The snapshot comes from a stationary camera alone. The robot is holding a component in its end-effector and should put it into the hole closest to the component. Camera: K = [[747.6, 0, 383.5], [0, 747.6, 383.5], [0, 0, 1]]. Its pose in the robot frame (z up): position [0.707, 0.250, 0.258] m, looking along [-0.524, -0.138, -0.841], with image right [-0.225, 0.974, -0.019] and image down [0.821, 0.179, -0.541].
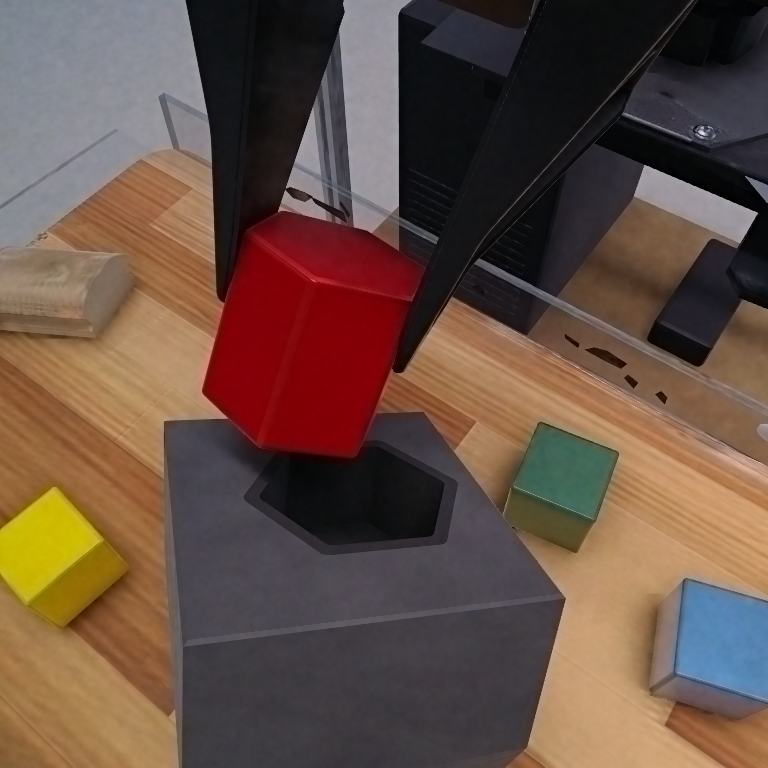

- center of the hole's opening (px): (356, 490)
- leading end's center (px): (292, 407)
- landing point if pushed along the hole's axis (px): (287, 468)
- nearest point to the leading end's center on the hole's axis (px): (363, 427)
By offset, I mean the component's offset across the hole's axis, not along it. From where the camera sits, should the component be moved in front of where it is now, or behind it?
in front
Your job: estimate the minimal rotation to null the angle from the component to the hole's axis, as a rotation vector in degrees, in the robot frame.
[11, -2, 8]
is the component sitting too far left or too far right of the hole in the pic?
too far left
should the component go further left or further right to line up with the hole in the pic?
further right
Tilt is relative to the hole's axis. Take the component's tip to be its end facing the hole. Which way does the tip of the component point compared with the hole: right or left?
Left
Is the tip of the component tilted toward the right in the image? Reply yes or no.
no
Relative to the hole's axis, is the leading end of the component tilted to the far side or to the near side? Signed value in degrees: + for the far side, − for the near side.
5
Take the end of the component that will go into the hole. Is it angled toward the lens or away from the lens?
Away from the lens
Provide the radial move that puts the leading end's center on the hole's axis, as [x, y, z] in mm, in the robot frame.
[2.7, 17.9, 1.8]
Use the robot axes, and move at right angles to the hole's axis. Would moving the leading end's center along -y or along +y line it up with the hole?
+y
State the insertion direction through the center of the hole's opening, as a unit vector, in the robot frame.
[0.56, 0.00, -0.83]
